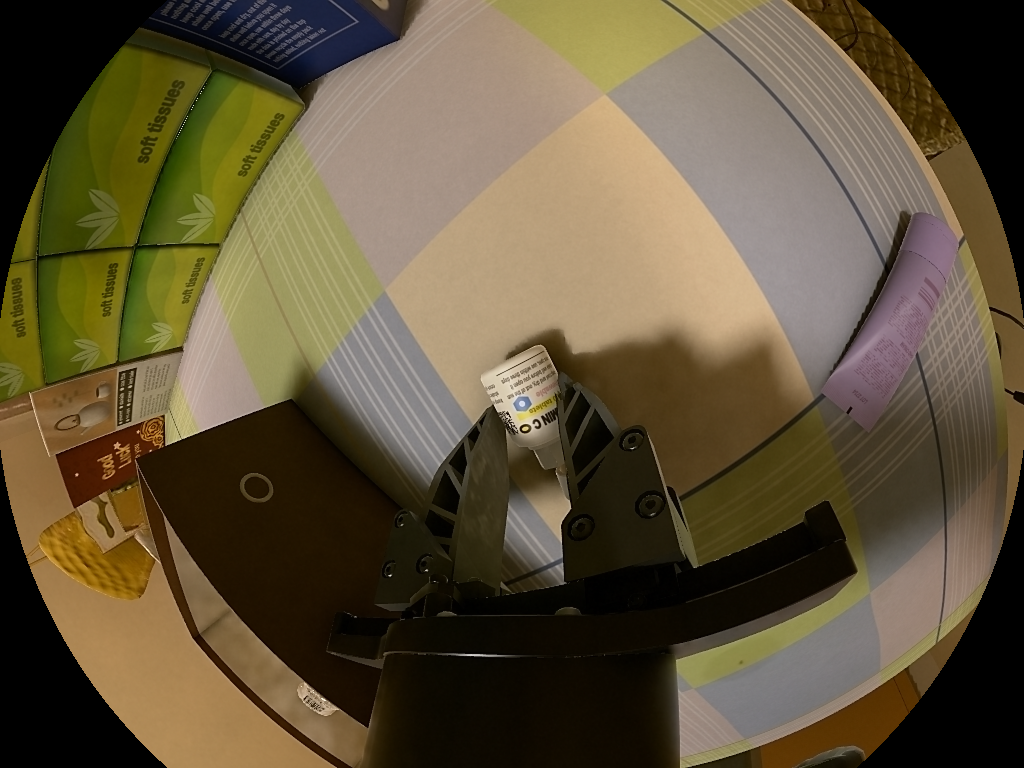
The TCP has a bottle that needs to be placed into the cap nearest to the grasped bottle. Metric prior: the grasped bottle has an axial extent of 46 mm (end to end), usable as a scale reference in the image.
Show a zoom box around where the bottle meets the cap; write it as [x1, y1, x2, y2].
[460, 320, 650, 510]
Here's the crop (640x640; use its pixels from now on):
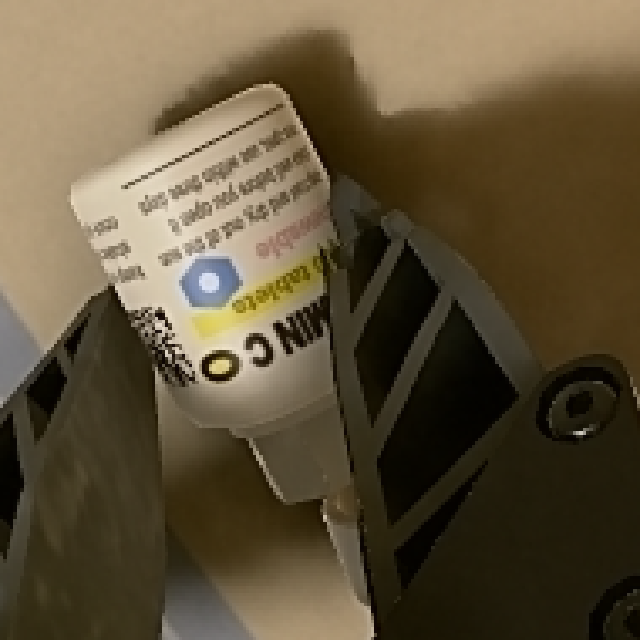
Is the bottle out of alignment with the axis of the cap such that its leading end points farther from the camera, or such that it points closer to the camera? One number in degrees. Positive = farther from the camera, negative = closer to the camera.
-1.5
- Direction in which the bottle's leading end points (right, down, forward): [0.46, 0.89, 0.07]
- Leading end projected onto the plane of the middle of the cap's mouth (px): [353, 505]
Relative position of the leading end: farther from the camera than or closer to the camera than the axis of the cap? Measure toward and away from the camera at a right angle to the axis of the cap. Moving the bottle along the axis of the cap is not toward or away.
Closer
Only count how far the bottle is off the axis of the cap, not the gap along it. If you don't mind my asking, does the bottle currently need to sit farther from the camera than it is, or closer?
farther
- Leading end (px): [339, 465]
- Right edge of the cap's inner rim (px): [481, 454]
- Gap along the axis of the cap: 6 mm
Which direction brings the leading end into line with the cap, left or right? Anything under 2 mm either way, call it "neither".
Right
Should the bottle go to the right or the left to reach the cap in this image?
The right
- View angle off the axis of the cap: 68.4°
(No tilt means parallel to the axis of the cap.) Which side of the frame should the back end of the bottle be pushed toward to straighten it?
Right
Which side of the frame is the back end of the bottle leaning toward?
Left
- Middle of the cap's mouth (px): [408, 480]
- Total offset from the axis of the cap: 8 mm
